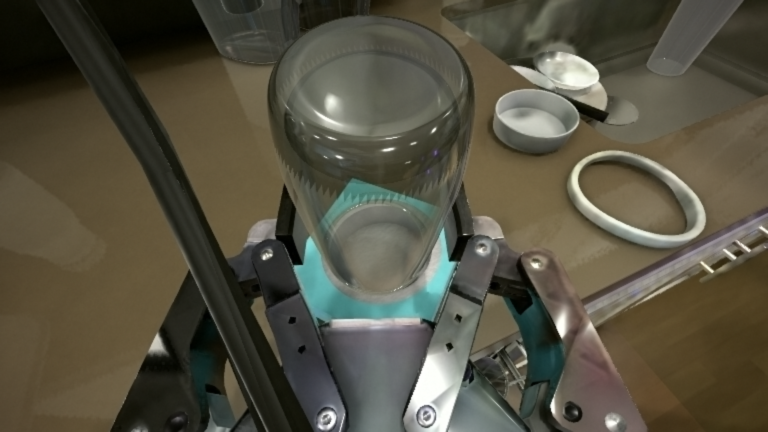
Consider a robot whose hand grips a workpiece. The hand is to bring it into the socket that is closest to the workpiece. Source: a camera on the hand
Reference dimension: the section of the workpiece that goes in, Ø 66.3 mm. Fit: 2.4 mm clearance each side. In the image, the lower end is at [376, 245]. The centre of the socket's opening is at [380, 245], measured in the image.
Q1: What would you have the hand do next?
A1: Swing the workpiece's tail end 2.8° left and 8.7° away from the camera, pivoting on its lower end. Move the workpiece 3.0 mm right and 10.7 mm away from the camera. Then push it straight in.
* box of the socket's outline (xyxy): [330, 205, 431, 293]
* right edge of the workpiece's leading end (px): [426, 239]
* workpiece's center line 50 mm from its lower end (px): [375, 205]
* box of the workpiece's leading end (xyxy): [325, 201, 427, 295]
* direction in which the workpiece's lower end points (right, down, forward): [-0.01, 0.47, 0.88]
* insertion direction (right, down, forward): [0.05, 0.59, 0.81]
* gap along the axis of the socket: 19.3 mm
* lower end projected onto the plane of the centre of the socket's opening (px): [378, 259]
